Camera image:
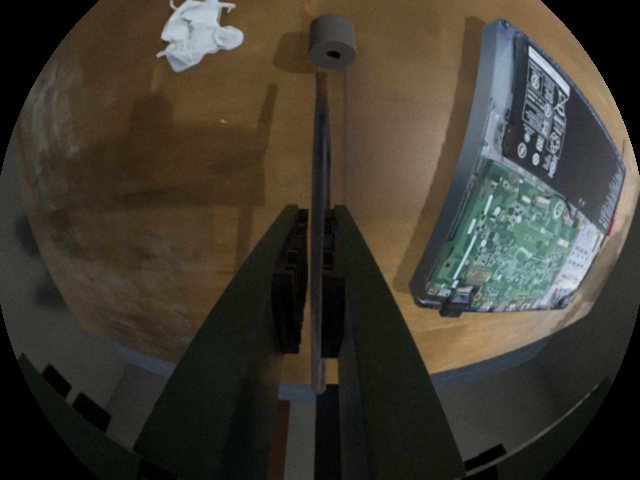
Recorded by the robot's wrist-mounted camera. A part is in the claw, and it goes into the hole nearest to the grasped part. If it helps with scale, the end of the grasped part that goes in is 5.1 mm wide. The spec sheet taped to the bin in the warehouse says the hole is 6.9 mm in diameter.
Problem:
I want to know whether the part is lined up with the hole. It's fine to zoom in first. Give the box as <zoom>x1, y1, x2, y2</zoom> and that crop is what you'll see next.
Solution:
<zoom>240, 0, 390, 150</zoom>
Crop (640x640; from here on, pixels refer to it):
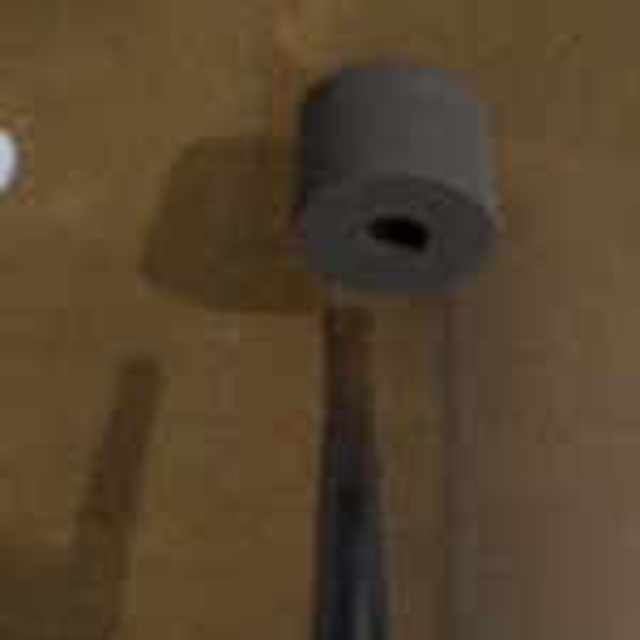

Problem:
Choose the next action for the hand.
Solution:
Swing the part's back end 4.1° toward the camera, pivoting on its leading end. Move the part 4.7 mm right and 3.1 mm away from the camera. Then push it straight in.

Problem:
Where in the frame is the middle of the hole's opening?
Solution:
(394, 237)

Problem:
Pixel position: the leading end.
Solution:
(346, 319)

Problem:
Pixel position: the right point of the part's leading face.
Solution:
(374, 319)

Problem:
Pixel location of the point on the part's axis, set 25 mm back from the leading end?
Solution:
(344, 554)

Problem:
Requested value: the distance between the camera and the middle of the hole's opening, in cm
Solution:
10.9 cm

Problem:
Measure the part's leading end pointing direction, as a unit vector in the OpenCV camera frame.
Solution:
[0.01, -0.99, -0.16]

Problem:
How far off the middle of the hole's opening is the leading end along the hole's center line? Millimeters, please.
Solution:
14.0 mm

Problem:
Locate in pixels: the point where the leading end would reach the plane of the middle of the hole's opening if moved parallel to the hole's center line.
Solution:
(347, 218)

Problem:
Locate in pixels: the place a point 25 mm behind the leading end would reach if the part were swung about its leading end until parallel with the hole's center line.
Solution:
(346, 546)
